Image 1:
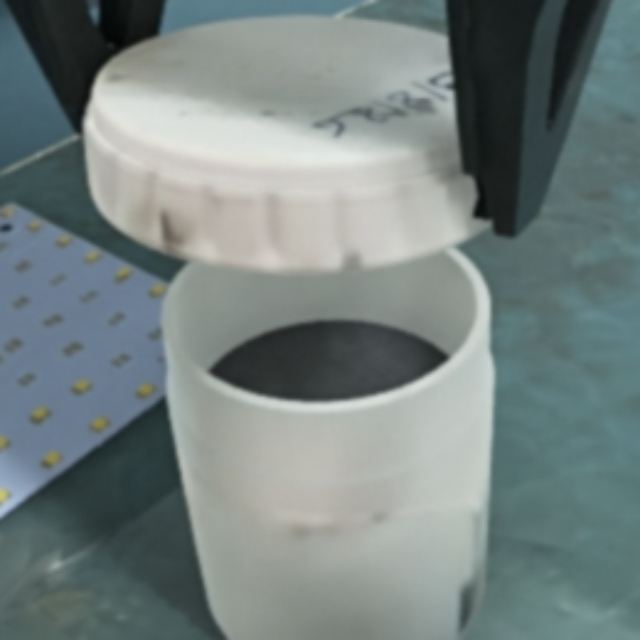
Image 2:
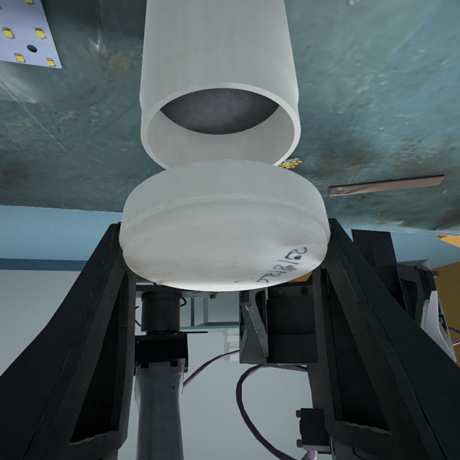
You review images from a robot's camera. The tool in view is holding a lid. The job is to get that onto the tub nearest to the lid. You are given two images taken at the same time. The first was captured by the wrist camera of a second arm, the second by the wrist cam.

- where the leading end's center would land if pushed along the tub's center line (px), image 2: (221, 150)
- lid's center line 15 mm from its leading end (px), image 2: (226, 263)

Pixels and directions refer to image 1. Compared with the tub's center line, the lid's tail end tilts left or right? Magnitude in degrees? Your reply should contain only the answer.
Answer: right, 3°

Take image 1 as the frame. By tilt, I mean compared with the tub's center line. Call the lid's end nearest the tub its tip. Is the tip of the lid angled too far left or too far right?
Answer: Too far left

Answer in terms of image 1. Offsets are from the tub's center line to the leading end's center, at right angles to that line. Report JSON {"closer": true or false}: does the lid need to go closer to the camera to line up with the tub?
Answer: {"closer": false}

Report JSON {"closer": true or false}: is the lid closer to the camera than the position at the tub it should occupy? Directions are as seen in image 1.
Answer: {"closer": true}
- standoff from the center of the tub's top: 26 mm
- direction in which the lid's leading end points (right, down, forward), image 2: [-0.03, -0.89, 0.45]
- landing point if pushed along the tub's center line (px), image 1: (312, 318)
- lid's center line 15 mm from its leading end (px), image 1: (303, 78)

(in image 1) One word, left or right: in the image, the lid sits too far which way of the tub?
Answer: left

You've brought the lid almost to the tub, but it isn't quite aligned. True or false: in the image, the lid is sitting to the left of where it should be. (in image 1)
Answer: True
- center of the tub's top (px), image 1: (324, 302)

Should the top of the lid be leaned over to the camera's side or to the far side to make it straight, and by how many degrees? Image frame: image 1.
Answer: To the camera's side, 6 degrees.

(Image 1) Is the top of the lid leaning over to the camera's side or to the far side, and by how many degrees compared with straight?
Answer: To the far side, 6 degrees.
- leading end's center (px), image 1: (303, 175)
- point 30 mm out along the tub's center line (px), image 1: (316, 138)
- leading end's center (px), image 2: (224, 219)
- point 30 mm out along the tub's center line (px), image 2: (224, 225)
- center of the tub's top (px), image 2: (221, 143)
